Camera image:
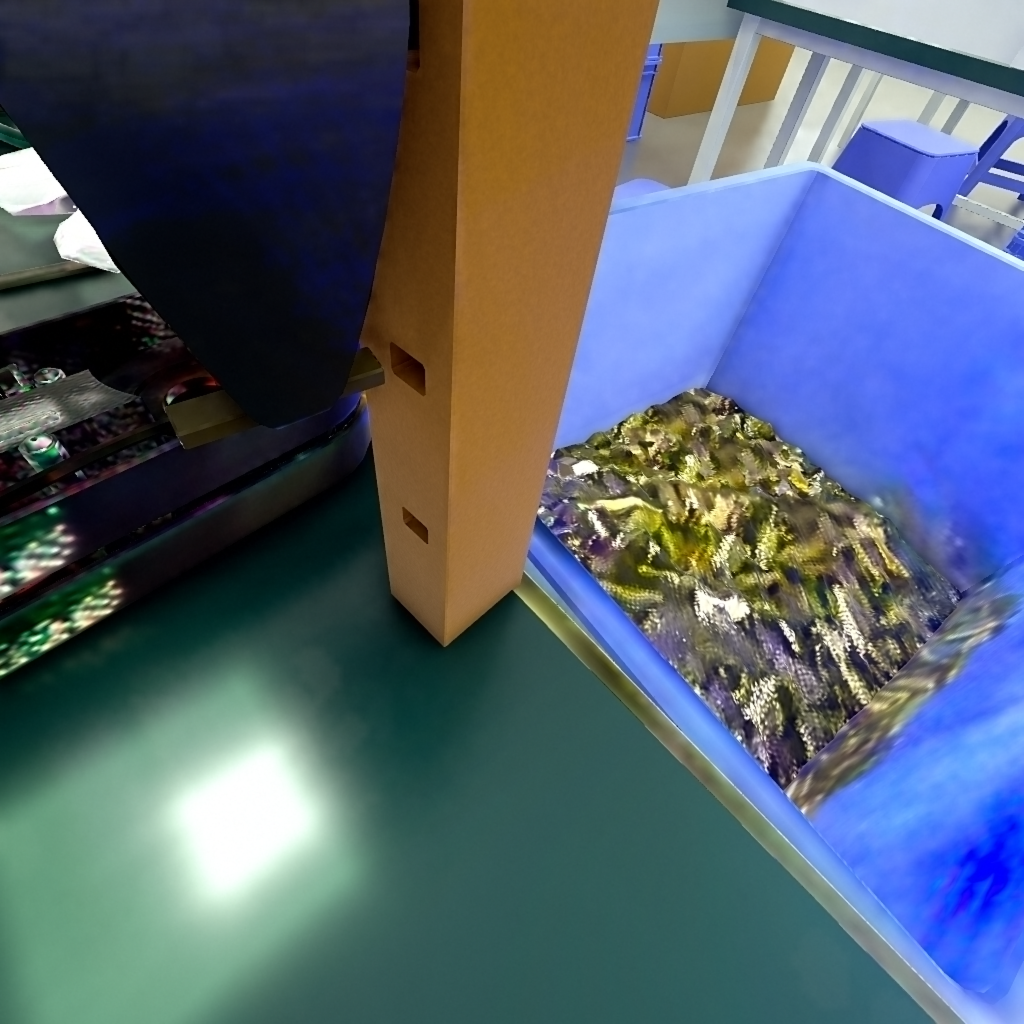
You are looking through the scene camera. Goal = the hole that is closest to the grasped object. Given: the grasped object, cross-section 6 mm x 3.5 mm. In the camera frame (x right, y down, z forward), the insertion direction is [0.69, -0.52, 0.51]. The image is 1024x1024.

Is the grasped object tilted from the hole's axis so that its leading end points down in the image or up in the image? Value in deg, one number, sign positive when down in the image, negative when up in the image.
7
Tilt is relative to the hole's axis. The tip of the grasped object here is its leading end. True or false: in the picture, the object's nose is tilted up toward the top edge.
False
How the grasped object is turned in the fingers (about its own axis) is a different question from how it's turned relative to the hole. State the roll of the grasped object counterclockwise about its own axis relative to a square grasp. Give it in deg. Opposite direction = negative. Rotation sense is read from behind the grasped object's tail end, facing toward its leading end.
-17
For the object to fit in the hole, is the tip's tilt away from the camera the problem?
No
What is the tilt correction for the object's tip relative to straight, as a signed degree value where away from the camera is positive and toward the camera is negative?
+9°
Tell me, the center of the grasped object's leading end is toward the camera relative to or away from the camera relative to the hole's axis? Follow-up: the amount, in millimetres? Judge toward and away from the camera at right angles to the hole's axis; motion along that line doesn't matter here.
toward, 1.6 mm
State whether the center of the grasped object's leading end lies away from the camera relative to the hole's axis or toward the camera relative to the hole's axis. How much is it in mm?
toward, 1.6 mm
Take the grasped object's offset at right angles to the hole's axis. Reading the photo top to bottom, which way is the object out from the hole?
Toward the top
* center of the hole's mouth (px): (407, 369)
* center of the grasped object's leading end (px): (377, 364)
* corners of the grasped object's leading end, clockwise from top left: (367, 344), (385, 368), (386, 385), (369, 361)
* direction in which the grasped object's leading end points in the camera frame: [0.82, -0.40, 0.41]
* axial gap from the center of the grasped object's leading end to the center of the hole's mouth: 5.6 mm
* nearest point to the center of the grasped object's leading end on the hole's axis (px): (380, 382)
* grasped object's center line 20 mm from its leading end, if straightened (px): (260, 418)
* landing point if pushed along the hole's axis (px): (404, 352)
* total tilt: 12 degrees
